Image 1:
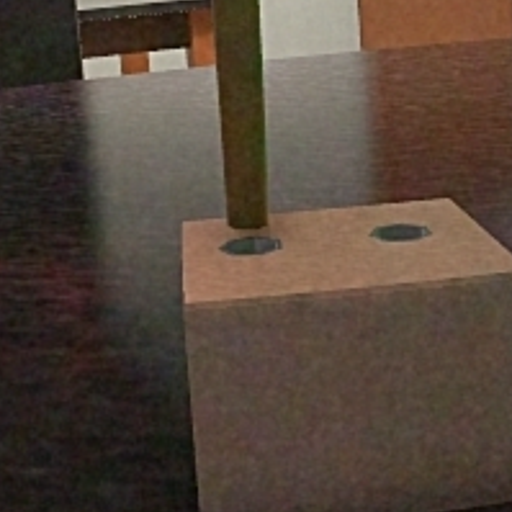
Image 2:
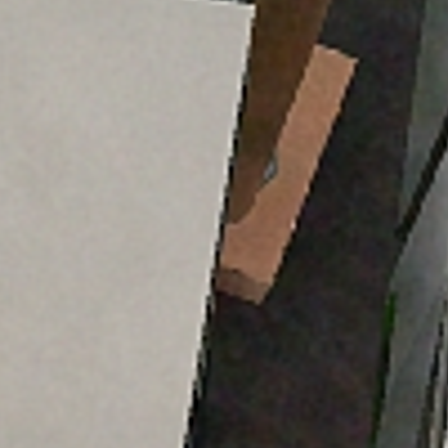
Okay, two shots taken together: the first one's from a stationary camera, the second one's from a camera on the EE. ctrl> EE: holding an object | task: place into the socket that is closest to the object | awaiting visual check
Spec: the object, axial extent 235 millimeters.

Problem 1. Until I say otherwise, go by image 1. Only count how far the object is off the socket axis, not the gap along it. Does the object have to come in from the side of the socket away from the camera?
Yes
